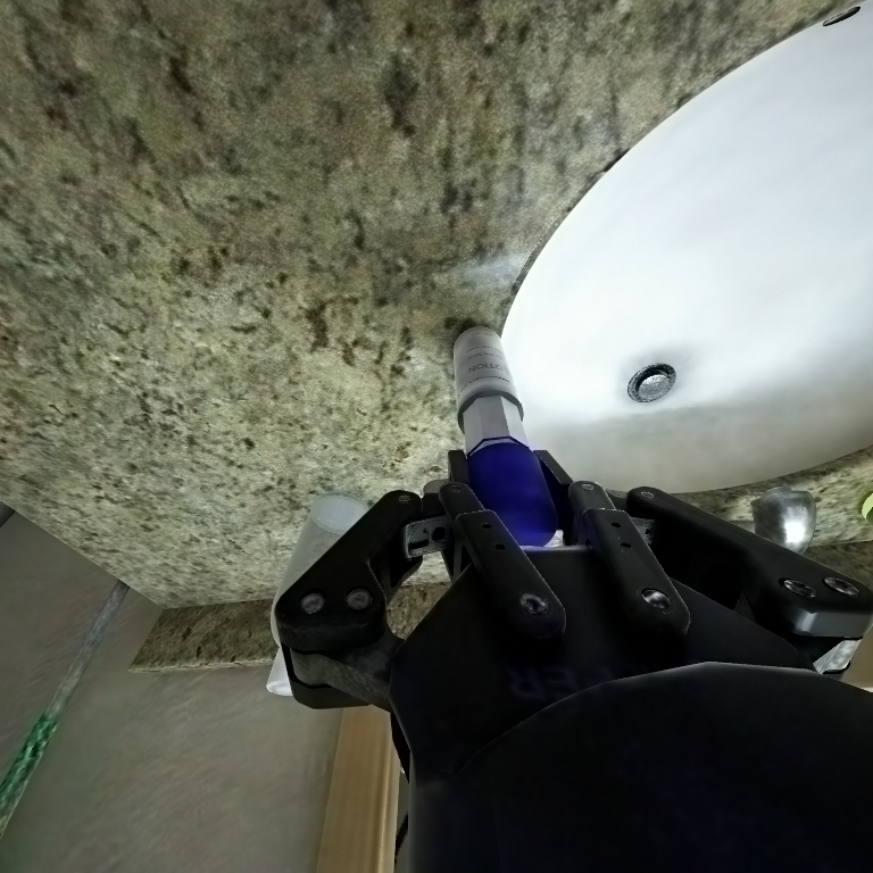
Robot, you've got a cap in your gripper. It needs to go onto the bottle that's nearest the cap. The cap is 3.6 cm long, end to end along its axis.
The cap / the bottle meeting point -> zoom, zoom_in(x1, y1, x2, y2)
zoom_in(380, 390, 560, 570)
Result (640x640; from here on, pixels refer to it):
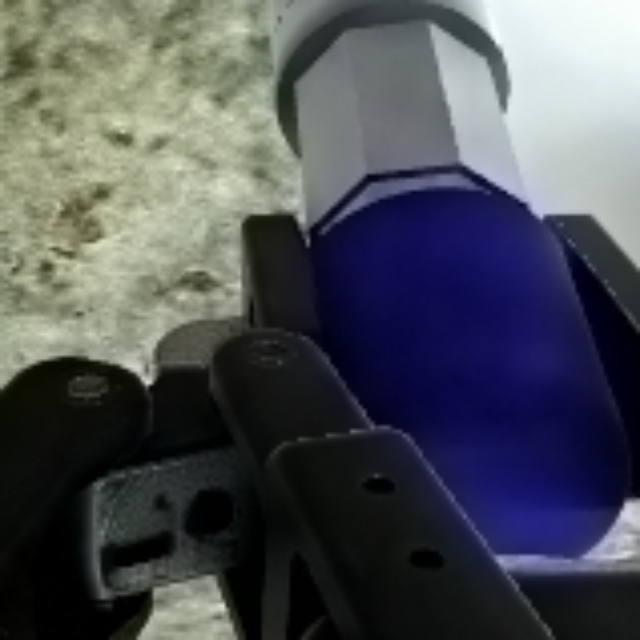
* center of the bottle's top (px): (419, 253)
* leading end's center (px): (428, 294)
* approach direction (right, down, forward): [0.00, -0.63, 0.77]
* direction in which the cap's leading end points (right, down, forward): [-0.01, -0.62, 0.78]
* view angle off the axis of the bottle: 44°
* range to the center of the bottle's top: 16.3 cm
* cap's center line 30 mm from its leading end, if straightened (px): (465, 485)
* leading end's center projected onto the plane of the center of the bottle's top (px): (424, 278)
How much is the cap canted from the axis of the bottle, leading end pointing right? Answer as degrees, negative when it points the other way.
-1
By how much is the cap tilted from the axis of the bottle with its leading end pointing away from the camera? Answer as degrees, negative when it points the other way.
1
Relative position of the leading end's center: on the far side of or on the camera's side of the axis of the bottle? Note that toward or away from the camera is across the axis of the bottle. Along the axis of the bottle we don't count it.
far side
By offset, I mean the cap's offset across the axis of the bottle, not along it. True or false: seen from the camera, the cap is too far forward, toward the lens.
False
